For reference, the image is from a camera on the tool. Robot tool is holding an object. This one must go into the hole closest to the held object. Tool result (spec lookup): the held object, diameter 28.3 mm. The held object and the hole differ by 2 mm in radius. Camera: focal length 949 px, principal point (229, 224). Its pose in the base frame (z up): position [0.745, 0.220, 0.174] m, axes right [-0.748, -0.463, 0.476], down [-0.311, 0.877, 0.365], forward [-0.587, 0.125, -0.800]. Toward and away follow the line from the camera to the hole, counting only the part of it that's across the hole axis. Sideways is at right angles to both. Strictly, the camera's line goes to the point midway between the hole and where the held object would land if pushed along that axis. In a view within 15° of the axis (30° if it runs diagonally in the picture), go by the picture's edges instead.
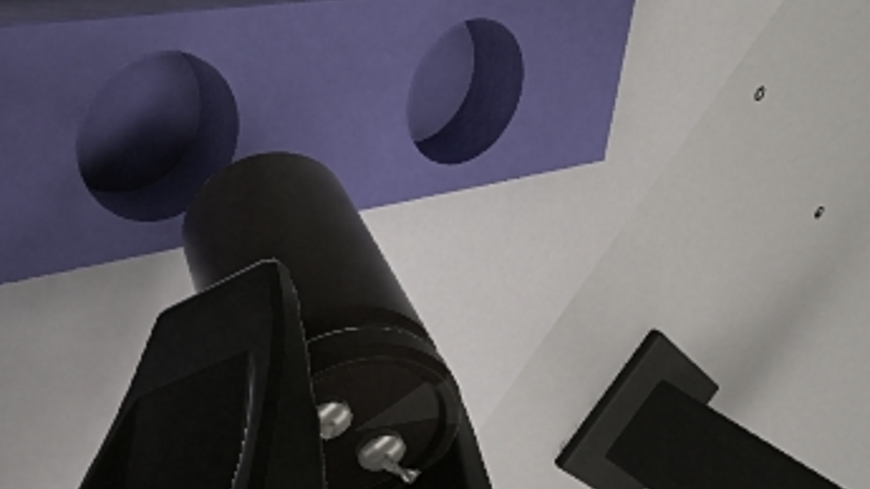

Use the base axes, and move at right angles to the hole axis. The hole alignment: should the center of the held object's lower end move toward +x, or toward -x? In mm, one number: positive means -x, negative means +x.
-9
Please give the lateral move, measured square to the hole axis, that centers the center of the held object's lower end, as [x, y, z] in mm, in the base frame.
[9.3, -3.0, 0.0]
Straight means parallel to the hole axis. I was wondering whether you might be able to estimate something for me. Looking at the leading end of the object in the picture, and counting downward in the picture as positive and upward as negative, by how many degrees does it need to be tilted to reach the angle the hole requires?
+18°
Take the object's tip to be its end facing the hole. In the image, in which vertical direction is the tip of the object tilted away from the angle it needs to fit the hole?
Up
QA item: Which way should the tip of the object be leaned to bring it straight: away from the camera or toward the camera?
The tip should be leaned 7° toward the camera.
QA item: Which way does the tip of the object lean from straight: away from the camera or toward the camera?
The tip leans 7° away from the camera.
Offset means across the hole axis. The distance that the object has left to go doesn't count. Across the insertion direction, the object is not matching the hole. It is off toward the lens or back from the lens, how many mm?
Back from the lens, 10 mm.
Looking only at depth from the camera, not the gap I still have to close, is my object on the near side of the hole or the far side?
It's on the far side.
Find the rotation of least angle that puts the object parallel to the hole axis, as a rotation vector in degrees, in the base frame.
[16, -10, 0]
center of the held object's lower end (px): (265, 223)
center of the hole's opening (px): (161, 139)
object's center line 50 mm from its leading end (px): (357, 443)
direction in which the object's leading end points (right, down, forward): [-0.20, -0.54, 0.82]
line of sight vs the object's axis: 36 degrees
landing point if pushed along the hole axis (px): (192, 171)
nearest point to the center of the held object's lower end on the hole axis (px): (231, 188)
